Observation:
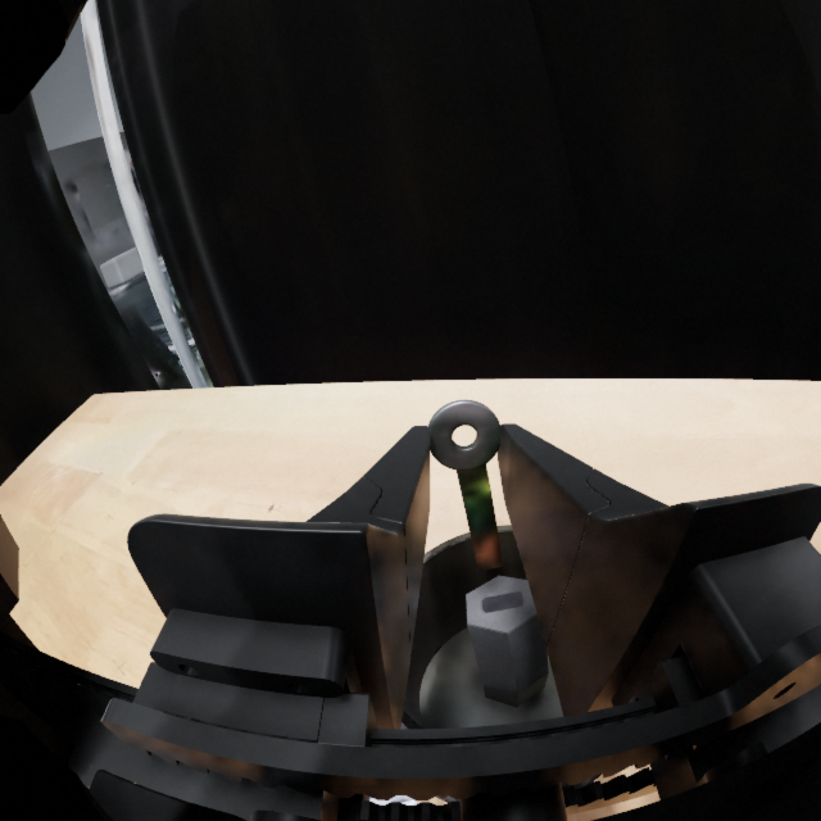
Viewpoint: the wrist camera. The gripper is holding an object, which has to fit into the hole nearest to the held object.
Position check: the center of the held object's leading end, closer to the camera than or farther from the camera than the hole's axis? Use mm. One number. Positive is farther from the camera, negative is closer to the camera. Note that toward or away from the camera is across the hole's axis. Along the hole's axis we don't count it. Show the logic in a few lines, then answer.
Leading end at [490, 568], hole at [502, 602]
Gap along the axis ≈ 13.2 mm
Pushed straight in, it lands at [496, 597]
Its miss has a component of 5.3 px farther from the camera
Scale that way ≈ 2.08 px/mm
Offset = 5.3 / 2.08 = 2.5 mm
Final answer: 2.5

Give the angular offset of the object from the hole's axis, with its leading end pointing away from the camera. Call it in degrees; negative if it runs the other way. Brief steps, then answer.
Leading end at [490, 568]
50 mm back along its center line: [461, 421]
If it were straight, that would be at [459, 420]
The difference has a component of 1.1 px closer to the camera
At about 1.3 px/mm, that's 1.1 / 1.3 = 0.8 mm
Its tail end leans asin(0.8 / 50) = 1° that way, so its leading end points farther from the camera
Final answer: 1

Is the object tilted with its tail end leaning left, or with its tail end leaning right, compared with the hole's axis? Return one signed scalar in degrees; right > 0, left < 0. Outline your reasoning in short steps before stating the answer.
Leading end at [490, 568]
50 mm back along its center line: [461, 421]
If it were straight, that would be at [459, 420]
The difference has a component of 1.6 px right
At about 3.87 px/mm, that's 1.6 / 3.87 = 0.4 mm
Its tail end leans asin(0.4 / 50) = 0° that way
Final answer: 0

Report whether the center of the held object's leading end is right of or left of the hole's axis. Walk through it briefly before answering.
Leading end at [490, 568], hole at [502, 602]
Gap along the axis ≈ 13.2 mm
Pushed straight in, it lands at [496, 597]
Its miss has a component of 5.3 px left
Scale that way ≈ 3.07 px/mm
Offset = 5.3 / 3.07 = 1.7 mm
Final answer: Left

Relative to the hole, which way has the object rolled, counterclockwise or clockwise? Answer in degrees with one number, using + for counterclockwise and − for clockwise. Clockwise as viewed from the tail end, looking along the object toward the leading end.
4

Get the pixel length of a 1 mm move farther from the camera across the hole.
2.1

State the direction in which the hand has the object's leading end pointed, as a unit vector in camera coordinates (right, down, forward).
[0.24, 0.92, 0.30]

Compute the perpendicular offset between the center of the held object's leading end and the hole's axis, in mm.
3.1
